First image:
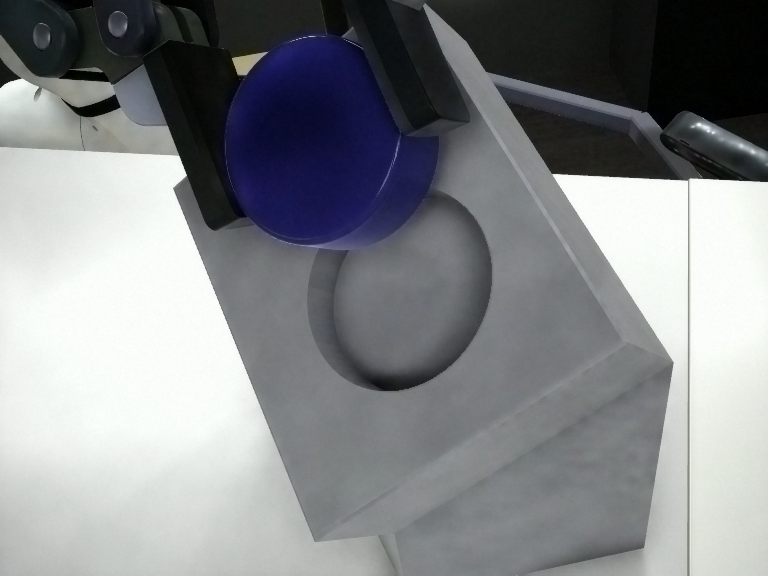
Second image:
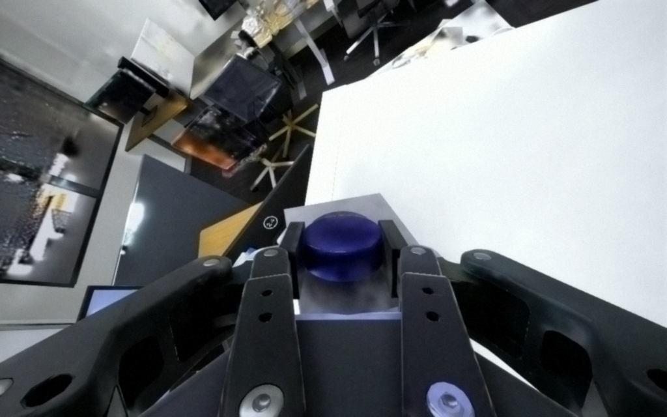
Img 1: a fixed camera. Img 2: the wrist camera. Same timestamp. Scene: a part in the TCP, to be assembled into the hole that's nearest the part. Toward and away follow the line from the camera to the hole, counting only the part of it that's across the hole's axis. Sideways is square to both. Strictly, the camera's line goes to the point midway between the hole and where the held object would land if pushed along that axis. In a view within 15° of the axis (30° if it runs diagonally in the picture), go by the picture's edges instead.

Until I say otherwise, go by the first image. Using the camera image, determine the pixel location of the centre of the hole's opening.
(394, 286)
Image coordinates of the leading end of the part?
(348, 151)
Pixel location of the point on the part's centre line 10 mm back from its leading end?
(323, 145)
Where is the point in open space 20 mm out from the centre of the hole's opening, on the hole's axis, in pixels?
(337, 266)
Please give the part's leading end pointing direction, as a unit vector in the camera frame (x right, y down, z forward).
[0.46, -0.02, 0.89]
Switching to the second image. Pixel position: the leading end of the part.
(342, 257)
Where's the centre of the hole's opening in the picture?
(341, 230)
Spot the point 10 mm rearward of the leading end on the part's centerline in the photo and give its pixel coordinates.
(342, 241)
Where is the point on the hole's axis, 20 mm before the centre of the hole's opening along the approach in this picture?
(340, 204)
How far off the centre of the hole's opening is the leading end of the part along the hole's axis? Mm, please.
6.1 mm
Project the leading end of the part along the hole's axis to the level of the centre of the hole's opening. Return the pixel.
(343, 265)
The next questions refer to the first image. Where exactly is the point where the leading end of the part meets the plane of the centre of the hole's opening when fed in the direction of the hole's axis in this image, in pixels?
(364, 160)
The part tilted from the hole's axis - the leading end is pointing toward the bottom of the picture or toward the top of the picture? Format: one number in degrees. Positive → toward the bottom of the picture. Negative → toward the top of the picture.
-9
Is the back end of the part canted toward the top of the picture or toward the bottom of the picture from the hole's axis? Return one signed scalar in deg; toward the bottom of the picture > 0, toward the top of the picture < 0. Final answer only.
9
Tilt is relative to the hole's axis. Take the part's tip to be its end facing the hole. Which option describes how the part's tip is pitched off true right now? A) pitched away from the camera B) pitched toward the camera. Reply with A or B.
A
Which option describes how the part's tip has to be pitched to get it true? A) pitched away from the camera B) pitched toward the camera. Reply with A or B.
B
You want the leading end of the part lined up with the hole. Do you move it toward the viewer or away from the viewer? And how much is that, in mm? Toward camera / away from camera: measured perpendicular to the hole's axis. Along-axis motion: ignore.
19.8 mm toward
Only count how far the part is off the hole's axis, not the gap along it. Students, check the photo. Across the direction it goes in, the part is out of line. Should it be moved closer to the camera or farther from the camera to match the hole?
Closer
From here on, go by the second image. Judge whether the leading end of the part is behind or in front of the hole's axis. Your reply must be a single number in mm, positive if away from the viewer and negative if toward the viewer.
-28.8
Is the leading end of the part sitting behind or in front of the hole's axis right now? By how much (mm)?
28.8 mm in front
